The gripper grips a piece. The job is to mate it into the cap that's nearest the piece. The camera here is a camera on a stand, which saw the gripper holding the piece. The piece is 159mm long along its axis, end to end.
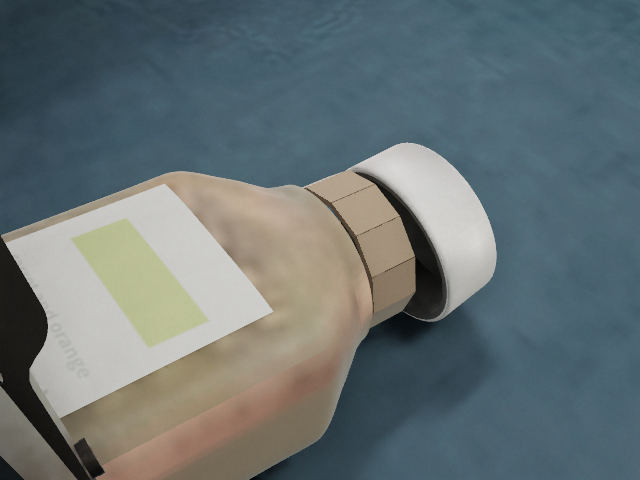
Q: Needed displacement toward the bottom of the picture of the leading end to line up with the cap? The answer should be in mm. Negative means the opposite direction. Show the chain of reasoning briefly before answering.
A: Leading end at (365, 242), cap at (388, 247)
Gap along the axis ≈ 4.7 mm
Pushed straight in, it lands at (380, 233)
Its miss has a component of 16.1 px toward the top of the picture
Scale that way ≈ 4.24 px/mm
Offset = 16.1 / 4.24 = 3.8 mm
=> 3.8
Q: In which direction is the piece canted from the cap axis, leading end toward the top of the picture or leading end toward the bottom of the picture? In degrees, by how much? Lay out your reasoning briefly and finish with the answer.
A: Leading end at (365, 242)
50 mm back along its center line: (172, 333)
If it were straight, that would be at (179, 357)
The difference has a component of 24.2 px toward the top of the picture
At about 4.86 px/mm, that's 24.2 / 4.86 = 5.0 mm
Its rear end leans asin(5.0 / 50) = 6° that way, so its leading end points toward the bottom of the picture
=> Down, 6°
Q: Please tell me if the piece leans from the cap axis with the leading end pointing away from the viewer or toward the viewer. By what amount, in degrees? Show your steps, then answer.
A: If it were straight, the piece would be seen about 66° from end-on
It's seen about 59° from end-on
Its rear end leans 66 - 59 = 7° toward the viewer, so its leading end points away from the viewer
=> Away, 7°
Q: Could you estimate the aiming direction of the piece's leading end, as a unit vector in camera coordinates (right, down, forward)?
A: [0.81, -0.36, 0.46]
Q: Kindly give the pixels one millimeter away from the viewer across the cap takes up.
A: 1.8
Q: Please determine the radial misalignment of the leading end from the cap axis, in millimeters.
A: 3.9 mm
